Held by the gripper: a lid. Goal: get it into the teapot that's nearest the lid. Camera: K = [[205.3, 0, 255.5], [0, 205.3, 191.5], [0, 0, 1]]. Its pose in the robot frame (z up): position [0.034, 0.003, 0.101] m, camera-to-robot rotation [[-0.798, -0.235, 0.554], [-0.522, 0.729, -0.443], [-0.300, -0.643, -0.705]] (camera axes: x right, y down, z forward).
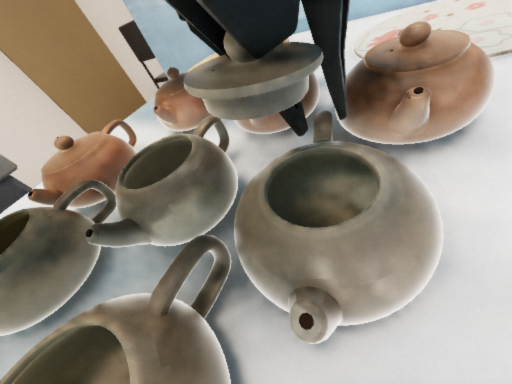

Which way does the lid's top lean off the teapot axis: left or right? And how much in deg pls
7° right
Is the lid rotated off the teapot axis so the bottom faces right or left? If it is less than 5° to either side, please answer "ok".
Left
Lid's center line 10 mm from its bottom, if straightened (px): (246, 65)
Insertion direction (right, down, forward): [0.30, 0.64, 0.70]
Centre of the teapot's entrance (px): (316, 181)
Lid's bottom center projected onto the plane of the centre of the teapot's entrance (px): (274, 157)
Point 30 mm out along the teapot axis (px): (306, 105)
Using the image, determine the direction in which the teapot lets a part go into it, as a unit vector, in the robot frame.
[0.00, 0.00, -1.00]
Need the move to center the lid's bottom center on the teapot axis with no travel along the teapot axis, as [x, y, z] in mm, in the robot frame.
[-23.0, 8.5, 0.0]
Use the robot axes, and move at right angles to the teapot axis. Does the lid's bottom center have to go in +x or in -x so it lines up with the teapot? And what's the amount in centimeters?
2.30 cm -x
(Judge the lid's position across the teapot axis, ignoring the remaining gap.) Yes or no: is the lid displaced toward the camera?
No
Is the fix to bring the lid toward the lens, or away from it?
Toward the lens, 20.1 mm.
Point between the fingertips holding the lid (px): (260, 46)
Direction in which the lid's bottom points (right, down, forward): [0.18, 0.69, 0.70]
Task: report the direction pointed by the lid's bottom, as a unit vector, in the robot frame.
[0.08, 0.10, -0.99]
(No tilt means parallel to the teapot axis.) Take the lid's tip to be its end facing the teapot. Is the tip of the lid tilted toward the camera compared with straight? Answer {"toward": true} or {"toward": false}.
{"toward": true}
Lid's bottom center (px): (256, 95)
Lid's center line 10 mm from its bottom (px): (250, 63)
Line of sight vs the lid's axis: 70°
